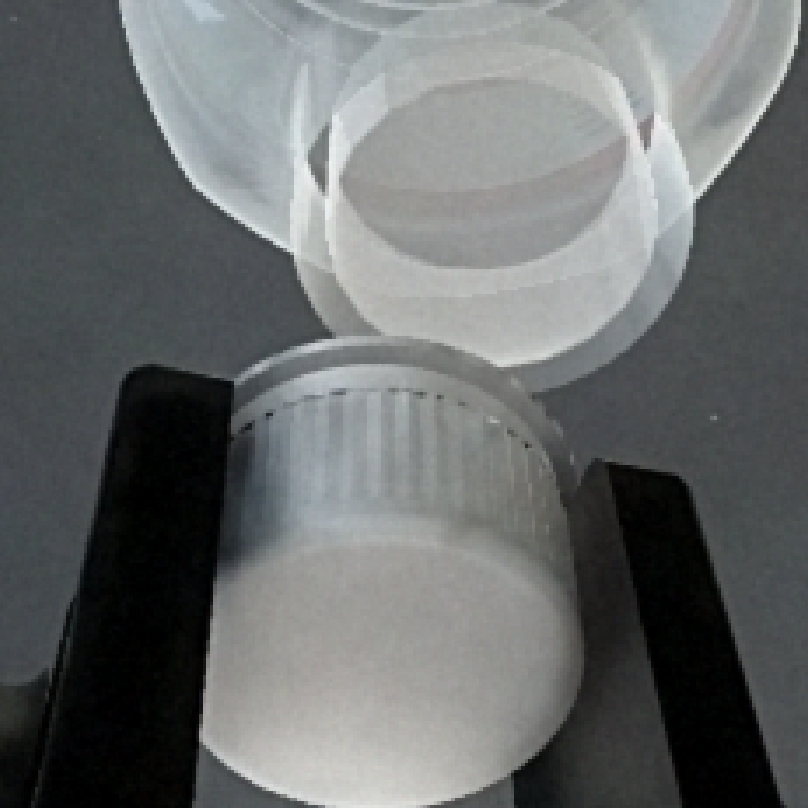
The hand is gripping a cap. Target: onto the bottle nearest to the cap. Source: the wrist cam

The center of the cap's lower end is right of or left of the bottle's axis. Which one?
left

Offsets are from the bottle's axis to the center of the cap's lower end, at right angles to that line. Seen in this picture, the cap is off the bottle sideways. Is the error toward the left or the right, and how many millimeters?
Toward the left, 9.1 mm

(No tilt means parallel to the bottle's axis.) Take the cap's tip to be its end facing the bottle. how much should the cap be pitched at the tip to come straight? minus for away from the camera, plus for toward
-5°

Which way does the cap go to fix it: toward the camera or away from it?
Toward the camera, 16.4 mm.

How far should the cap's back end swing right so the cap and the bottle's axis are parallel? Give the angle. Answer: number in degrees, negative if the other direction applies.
0

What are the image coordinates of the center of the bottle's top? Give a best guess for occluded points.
(492, 229)

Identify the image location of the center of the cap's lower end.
(374, 493)

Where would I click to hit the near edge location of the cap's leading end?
(359, 330)

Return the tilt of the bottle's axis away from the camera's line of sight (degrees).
28

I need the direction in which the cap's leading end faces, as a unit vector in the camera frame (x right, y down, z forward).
[-0.01, -0.51, 0.86]

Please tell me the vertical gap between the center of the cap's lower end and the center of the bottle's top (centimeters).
0.61
